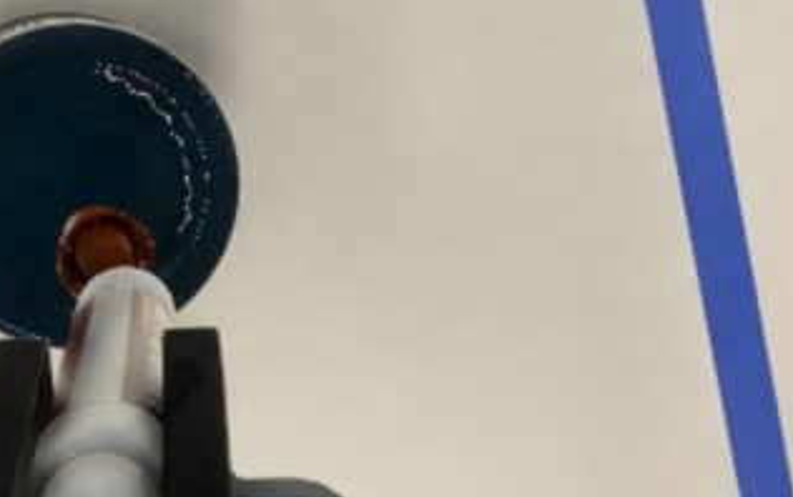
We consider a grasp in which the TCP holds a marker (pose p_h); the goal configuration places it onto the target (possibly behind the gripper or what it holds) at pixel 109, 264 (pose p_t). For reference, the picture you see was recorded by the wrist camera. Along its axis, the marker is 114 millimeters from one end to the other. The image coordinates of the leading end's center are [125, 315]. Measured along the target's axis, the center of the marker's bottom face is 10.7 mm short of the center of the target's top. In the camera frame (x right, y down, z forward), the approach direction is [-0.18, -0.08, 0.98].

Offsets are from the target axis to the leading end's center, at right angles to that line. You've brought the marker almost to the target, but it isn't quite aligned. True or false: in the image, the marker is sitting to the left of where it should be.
False

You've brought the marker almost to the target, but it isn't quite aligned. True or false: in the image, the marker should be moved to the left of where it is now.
True

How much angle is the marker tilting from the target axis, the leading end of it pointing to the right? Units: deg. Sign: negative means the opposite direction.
8

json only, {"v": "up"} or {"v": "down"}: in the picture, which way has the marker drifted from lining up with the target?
{"v": "down"}

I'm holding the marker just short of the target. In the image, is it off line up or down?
down
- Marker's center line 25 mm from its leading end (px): [121, 350]
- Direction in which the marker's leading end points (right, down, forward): [-0.04, -0.08, 1.00]
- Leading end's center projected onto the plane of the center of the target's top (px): [119, 302]
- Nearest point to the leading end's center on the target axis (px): [114, 275]
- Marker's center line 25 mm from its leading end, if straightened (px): [142, 350]
